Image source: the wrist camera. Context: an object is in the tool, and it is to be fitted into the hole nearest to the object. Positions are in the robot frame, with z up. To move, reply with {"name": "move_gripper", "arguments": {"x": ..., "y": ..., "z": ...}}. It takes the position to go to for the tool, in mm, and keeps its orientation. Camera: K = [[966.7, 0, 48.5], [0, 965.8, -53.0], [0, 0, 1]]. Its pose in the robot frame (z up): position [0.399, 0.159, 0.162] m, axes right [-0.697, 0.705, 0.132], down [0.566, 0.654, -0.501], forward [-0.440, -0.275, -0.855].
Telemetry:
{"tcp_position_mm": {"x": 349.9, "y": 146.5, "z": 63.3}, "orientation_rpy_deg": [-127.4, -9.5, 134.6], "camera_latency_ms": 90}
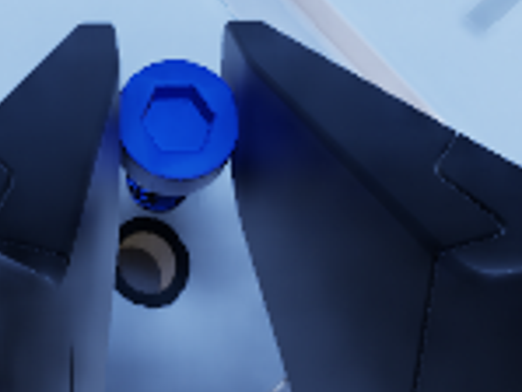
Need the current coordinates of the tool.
{"x": 349.9, "y": 146.5, "z": 63.3}
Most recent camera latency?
90 ms
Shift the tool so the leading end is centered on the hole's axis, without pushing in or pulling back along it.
{"name": "move_gripper", "arguments": {"x": 351.5, "y": 152.5, "z": 63.3}}
